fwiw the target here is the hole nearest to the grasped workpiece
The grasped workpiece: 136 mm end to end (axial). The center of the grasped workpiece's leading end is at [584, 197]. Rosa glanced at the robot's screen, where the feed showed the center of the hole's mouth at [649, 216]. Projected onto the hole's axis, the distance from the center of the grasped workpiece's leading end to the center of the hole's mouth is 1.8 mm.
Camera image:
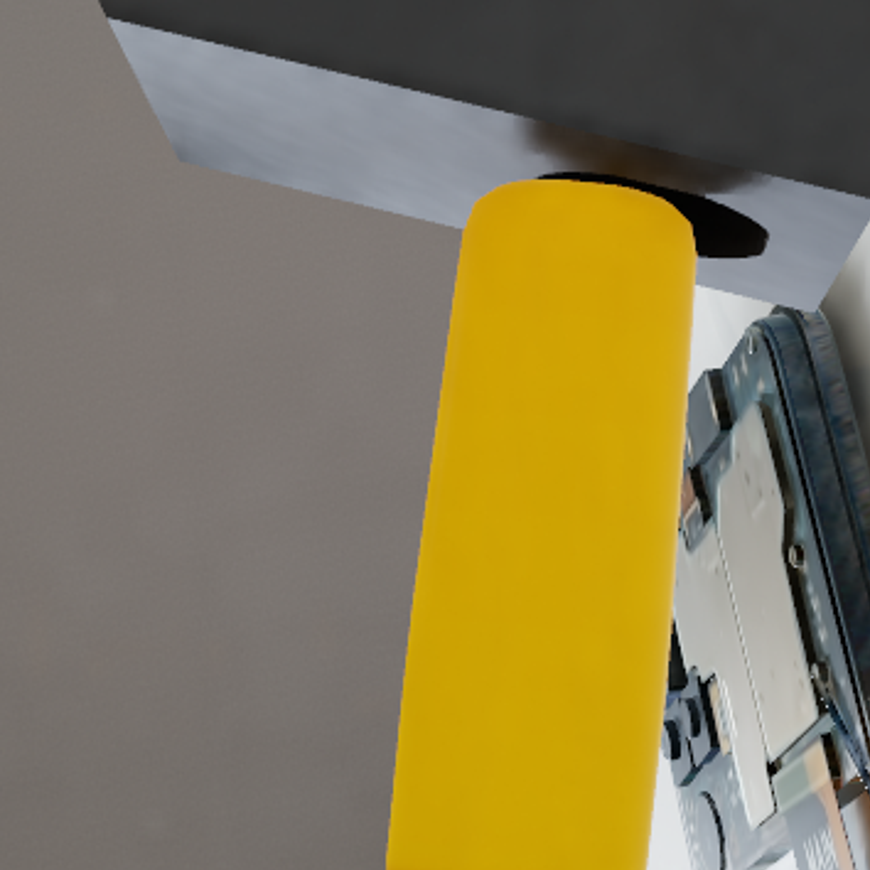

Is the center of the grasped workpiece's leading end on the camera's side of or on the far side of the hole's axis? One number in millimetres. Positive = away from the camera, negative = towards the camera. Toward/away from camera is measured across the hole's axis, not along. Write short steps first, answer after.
Leading end at [584, 197], hole at [649, 216]
Gap along the axis ≈ 1.8 mm
Pushed straight in, it lands at [593, 162]
Its miss has a component of 39.9 px towards the camera
Scale that way ≈ 5.46 px/mm
Offset = 39.9 / 5.46 = 7.3 mm
=> -7.3
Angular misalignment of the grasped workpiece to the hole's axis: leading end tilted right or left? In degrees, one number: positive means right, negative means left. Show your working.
Leading end at [584, 197]
20 mm back along its center line: [540, 641]
If it were straight, that would be at [478, 629]
The difference has a component of 63.0 px right
At about 22.88 px/mm, that's 63.0 / 22.88 = 2.8 mm
Its tail end leans asin(2.8 / 20) = 8° that way, so its leading end points left
=> -8
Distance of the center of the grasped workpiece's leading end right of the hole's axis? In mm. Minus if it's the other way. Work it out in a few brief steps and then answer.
Leading end at [584, 197], hole at [649, 216]
Gap along the axis ≈ 1.8 mm
Pushed straight in, it lands at [593, 162]
Its miss has a component of 67.4 px left
Scale that way ≈ 20.66 px/mm
Offset = 67.4 / 20.66 = 3.3 mm
=> -3.3
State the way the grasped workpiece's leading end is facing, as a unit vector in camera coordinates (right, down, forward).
[0.10, -0.94, 0.32]
